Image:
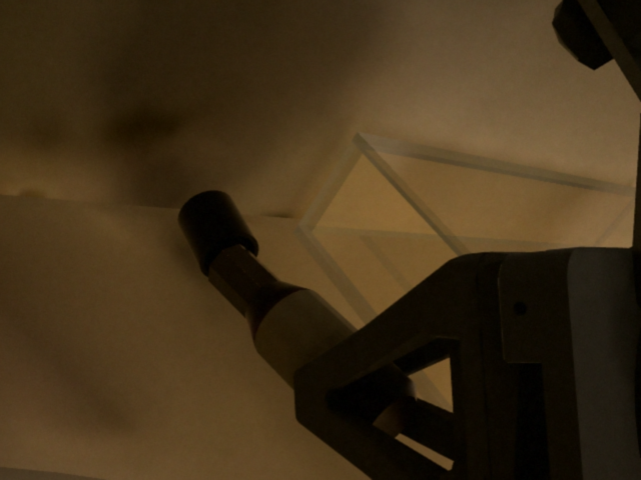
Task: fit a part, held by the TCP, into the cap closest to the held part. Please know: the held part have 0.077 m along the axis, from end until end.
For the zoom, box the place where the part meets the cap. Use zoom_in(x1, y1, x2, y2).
zoom_in(110, 170, 380, 440)
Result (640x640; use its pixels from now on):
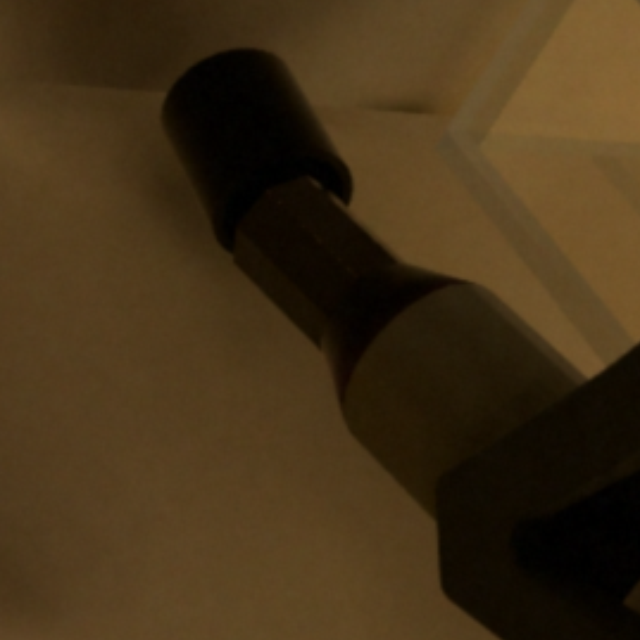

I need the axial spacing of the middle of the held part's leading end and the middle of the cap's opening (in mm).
7.5 mm

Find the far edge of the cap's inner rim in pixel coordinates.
[303, 242]

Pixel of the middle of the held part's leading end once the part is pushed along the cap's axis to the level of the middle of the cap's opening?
[263, 191]

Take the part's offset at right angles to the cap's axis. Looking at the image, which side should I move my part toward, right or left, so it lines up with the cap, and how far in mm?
Right, 1.6 mm

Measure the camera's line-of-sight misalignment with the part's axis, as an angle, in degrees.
52°

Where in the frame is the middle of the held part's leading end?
[282, 226]

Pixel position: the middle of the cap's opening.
[283, 205]

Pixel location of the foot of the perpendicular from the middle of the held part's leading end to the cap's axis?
[302, 240]

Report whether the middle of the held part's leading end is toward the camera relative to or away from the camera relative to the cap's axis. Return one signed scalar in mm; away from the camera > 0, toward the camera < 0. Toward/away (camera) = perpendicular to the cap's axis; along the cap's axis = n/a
-4.6

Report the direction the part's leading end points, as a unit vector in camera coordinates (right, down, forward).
[-0.63, -0.54, 0.56]

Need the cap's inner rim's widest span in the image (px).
128 px

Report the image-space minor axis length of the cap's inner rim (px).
85 px
